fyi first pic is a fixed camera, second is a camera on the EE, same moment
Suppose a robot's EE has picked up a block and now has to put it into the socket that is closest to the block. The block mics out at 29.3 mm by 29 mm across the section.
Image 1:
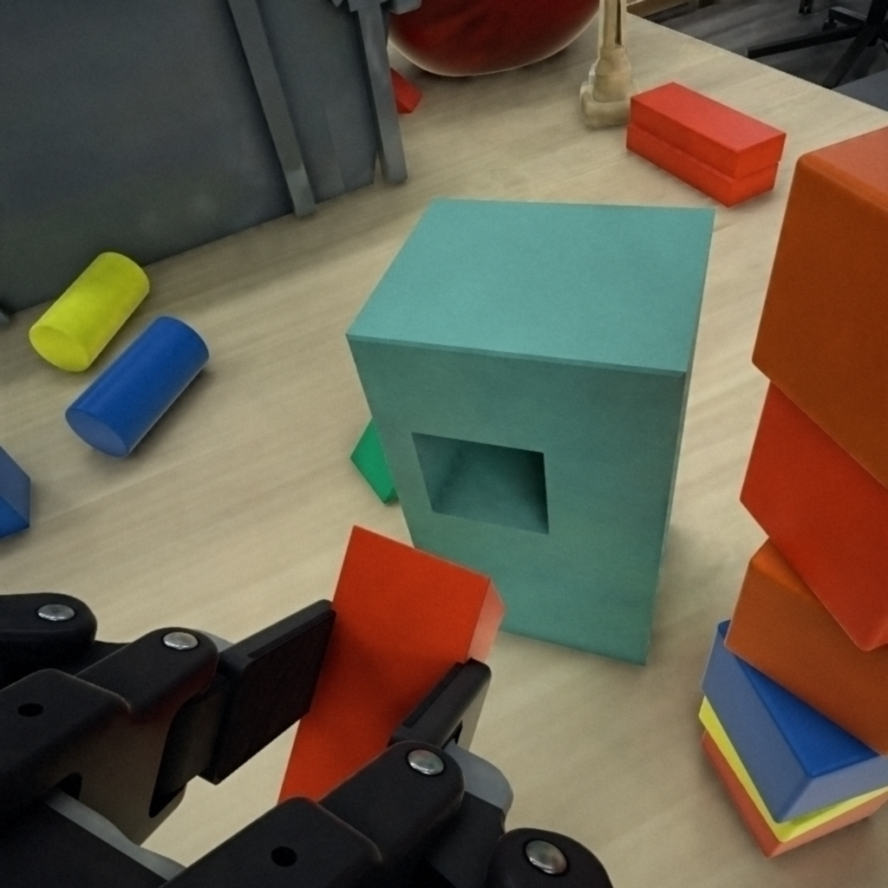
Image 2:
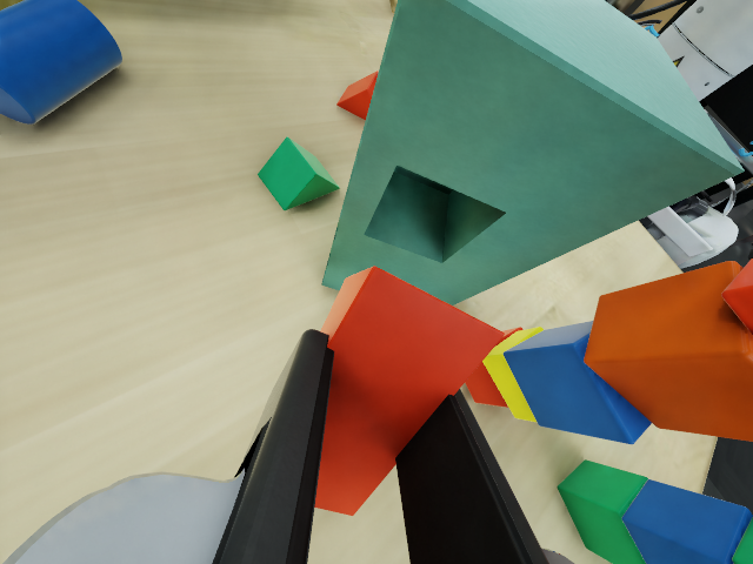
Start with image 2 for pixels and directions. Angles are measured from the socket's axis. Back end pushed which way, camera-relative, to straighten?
Toward the camera.
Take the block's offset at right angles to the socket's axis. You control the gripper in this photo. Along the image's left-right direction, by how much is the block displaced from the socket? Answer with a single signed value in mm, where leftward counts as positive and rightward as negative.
+0.7 mm
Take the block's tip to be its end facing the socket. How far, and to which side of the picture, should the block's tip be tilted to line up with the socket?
13.8° to the left
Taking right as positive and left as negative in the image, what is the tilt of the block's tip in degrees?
13.8°
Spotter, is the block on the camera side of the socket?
Yes
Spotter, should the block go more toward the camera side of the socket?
No
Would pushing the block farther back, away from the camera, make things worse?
No
